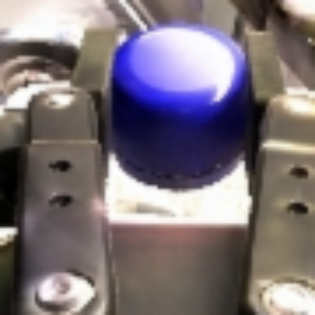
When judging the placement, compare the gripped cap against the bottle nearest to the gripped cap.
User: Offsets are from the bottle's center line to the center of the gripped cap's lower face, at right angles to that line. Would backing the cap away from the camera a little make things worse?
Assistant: No

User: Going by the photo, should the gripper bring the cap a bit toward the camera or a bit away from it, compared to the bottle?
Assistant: A bit away from the camera, 3.9 mm.

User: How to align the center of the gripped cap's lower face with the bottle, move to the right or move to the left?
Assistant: Left

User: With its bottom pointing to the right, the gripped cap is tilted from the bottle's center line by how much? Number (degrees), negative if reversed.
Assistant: 7.6

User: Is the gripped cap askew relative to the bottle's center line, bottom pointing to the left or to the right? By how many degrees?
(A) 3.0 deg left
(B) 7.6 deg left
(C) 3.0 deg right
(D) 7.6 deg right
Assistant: D
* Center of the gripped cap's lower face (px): (179,140)
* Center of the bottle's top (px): (164,161)
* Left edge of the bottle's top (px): (111,151)
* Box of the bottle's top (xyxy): [111, 123, 217, 203]
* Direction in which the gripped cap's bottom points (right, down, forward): [0.01, 0.83, 0.56]
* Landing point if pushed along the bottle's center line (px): (173,175)
